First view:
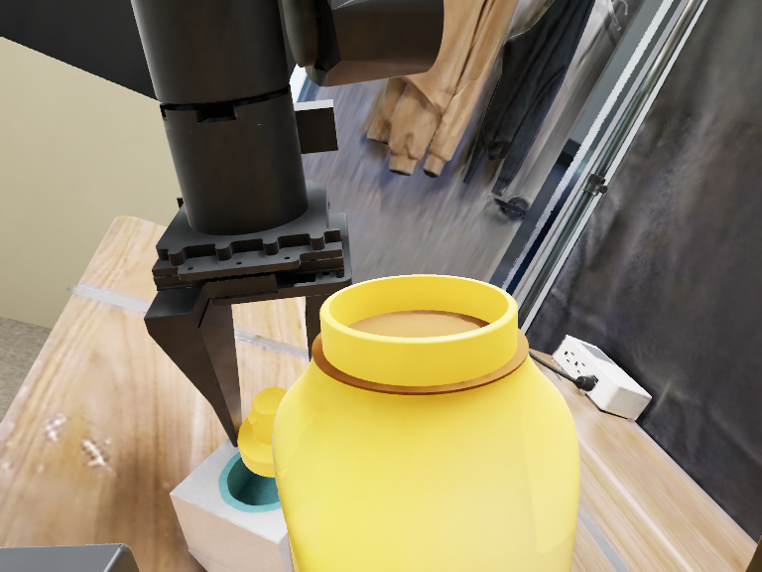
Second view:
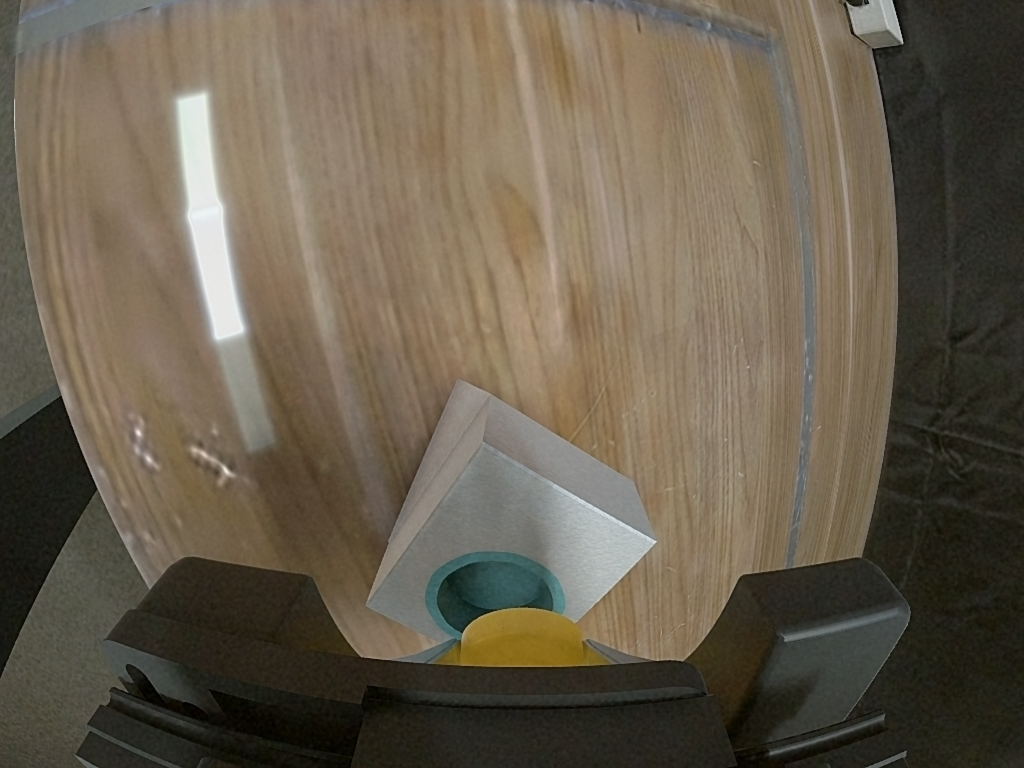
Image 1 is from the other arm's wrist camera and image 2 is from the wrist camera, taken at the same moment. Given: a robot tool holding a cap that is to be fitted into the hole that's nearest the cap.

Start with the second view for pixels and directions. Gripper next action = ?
Swing the cap's back end 7° towards the camera, pivoting on its leading end. Shift the cap 10.0 mm left. Then push it straight in.
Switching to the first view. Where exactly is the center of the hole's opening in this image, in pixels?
(268, 472)
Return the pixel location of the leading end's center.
(281, 443)
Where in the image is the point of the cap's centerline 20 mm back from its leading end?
(274, 415)
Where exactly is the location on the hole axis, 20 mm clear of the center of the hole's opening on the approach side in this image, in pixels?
(261, 443)
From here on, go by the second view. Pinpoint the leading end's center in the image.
(522, 643)
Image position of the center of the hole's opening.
(494, 604)
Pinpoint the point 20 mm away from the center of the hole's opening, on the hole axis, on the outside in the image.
(492, 645)
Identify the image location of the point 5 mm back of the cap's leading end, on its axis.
(522, 655)
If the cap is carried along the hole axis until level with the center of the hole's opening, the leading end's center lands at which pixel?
(522, 605)
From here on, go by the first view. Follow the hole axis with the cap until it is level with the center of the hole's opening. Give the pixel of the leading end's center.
(287, 470)
